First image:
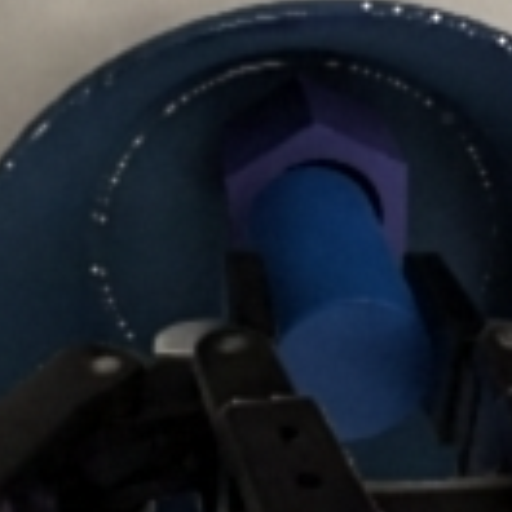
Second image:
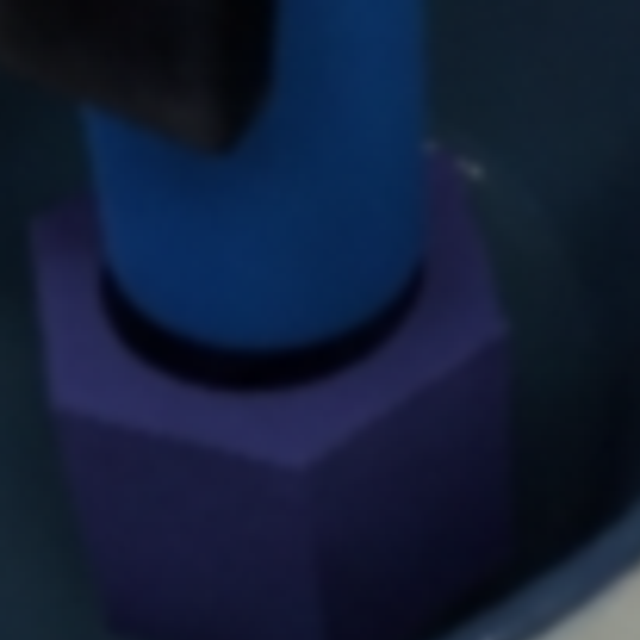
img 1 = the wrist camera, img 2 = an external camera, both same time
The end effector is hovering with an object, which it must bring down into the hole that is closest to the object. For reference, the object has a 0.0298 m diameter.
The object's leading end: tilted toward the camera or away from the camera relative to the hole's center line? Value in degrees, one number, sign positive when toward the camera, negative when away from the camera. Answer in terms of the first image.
-2
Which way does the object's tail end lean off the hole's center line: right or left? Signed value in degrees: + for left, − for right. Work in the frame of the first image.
-1
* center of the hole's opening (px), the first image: [318, 219]
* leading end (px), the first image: [309, 226]
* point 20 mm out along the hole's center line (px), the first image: [330, 262]
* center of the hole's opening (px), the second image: [262, 269]
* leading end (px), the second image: [267, 233]
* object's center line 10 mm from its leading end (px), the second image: [260, 156]
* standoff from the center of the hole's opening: 2 mm
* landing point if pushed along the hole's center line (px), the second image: [269, 251]
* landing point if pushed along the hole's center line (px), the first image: [308, 221]
